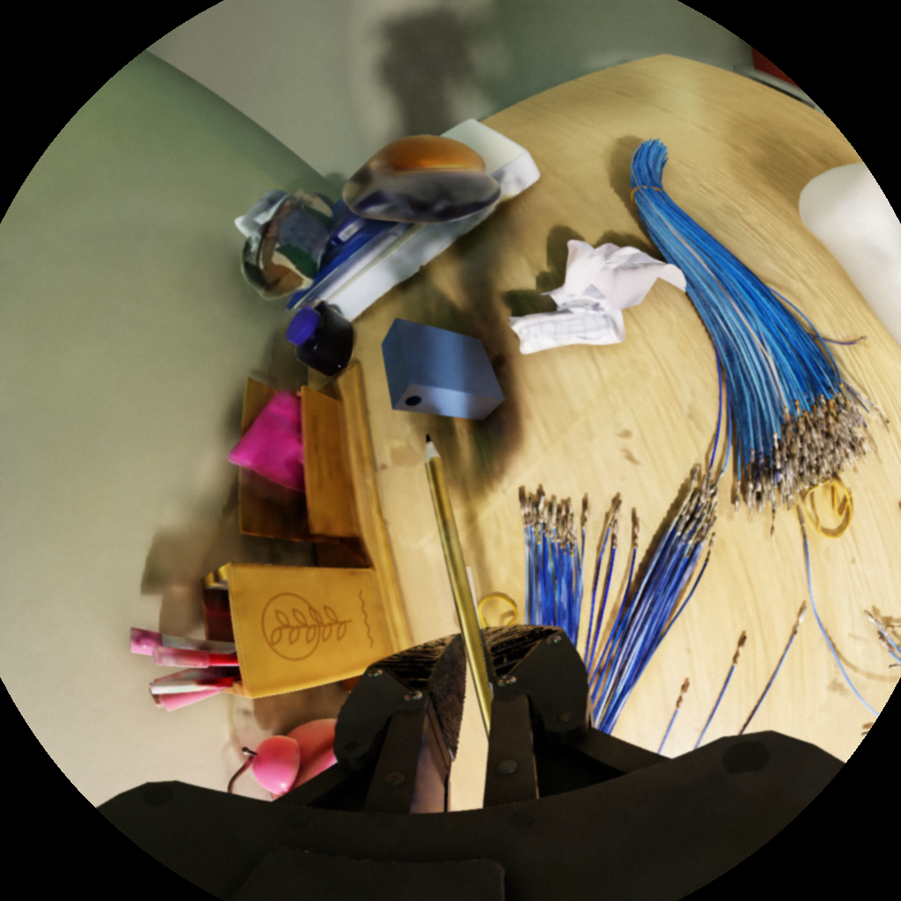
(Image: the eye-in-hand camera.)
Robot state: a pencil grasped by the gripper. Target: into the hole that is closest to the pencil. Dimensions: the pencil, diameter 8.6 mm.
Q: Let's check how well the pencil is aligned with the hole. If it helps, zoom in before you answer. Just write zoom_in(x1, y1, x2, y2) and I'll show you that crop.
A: zoom_in(360, 350, 530, 520)
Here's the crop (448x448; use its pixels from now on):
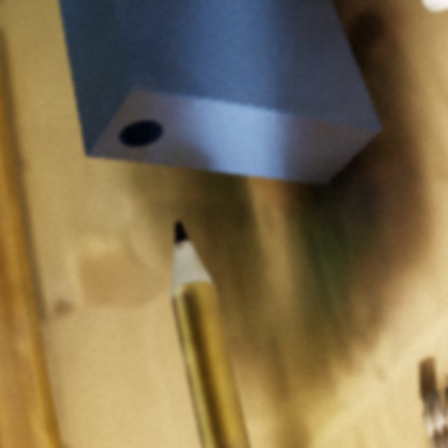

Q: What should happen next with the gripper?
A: Tilt the pencil's rear end 4° to the near side, pivoting on its leading end. Move the pencil 3 mm left and 6 mm to the far side. Then slide it straight in.
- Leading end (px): (177, 220)
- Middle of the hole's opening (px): (141, 133)
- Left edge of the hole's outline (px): (119, 139)
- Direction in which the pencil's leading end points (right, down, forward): [-0.21, -0.91, 0.36]
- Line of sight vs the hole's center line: 55°
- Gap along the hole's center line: 26 mm
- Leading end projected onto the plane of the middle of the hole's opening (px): (152, 114)
